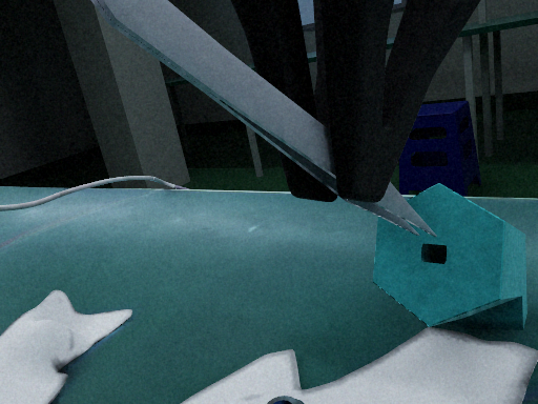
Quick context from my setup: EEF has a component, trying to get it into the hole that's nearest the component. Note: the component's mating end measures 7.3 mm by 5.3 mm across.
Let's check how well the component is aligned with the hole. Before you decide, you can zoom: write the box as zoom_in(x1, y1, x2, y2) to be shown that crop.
zoom_in(370, 190, 480, 300)
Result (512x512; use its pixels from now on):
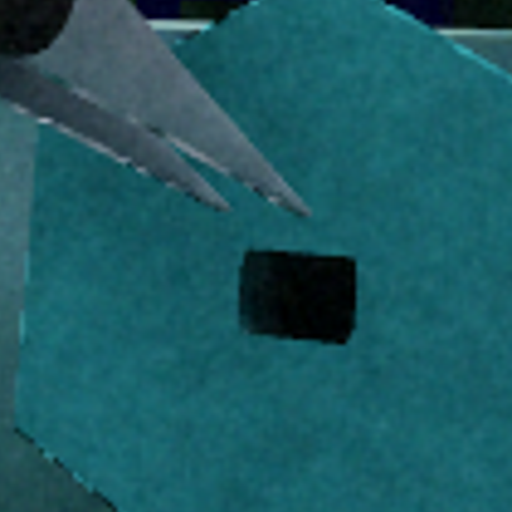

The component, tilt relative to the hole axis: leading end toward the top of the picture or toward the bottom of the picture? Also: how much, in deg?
down, 9°

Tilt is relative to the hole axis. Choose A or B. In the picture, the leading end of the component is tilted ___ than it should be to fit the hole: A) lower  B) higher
A

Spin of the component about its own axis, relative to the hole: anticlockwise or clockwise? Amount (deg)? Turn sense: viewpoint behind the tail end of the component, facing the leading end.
0°

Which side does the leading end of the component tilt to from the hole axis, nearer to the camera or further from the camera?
nearer

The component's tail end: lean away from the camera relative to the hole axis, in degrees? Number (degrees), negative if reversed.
+4

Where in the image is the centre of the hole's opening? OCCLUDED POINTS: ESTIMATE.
(296, 295)

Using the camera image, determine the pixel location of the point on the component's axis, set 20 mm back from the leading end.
(150, 123)

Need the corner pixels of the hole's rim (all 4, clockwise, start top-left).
(242, 248), (358, 257), (352, 345), (236, 333)

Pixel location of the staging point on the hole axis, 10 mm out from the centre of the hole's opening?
(252, 288)

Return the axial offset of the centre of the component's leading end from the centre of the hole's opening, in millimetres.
12.5 mm

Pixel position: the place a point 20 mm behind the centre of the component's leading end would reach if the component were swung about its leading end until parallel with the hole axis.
(158, 181)

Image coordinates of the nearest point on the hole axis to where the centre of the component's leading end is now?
(241, 286)

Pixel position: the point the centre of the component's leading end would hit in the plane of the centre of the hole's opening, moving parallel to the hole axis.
(317, 225)
